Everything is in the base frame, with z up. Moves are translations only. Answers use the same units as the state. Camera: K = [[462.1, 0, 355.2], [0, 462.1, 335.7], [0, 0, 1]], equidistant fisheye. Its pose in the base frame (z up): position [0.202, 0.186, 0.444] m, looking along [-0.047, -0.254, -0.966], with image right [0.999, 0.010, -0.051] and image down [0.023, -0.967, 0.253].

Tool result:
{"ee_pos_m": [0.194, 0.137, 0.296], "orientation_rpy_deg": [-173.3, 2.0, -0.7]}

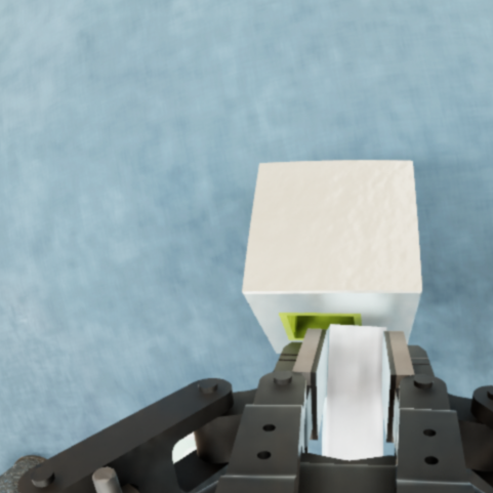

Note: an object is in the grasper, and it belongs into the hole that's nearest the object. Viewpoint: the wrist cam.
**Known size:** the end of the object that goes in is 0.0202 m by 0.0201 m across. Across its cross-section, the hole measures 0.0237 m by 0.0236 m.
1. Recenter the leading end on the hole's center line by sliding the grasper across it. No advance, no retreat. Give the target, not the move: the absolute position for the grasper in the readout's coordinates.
[0.182, 0.136, 0.295]
